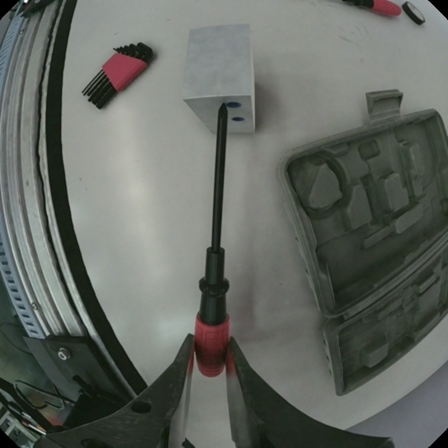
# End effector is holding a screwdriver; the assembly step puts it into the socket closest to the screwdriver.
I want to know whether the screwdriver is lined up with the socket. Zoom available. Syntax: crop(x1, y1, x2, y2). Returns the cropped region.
crop(190, 80, 290, 180)
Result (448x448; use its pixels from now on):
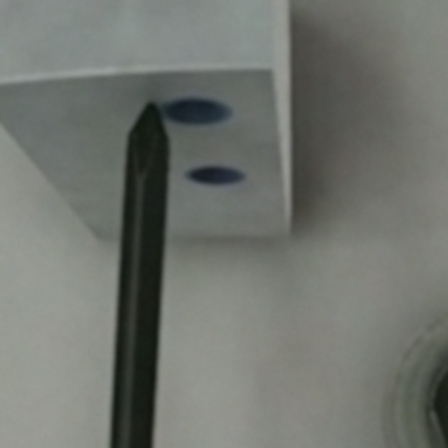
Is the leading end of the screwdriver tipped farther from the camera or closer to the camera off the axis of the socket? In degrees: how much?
8 deg closer
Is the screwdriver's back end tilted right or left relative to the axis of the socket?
left
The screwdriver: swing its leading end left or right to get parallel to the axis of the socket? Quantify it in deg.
2 deg left
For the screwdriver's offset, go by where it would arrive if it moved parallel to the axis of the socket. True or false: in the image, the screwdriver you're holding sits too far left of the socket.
True
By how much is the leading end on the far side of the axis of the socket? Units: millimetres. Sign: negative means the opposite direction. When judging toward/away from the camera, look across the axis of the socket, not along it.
-2.4
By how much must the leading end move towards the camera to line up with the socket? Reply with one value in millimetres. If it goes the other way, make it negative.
-2.4
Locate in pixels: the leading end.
(151, 102)
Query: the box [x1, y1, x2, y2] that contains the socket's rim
[165, 99, 225, 123]
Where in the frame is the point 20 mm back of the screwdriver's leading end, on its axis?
(139, 302)
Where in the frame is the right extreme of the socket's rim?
(225, 113)
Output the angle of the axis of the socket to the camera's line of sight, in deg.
66
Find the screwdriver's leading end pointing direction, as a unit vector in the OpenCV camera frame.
[0.06, -0.96, -0.29]
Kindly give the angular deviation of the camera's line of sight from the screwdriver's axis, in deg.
74
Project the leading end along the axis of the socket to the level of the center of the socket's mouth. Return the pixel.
(151, 101)
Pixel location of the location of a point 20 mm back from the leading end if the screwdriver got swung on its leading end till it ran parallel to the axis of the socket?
(145, 297)
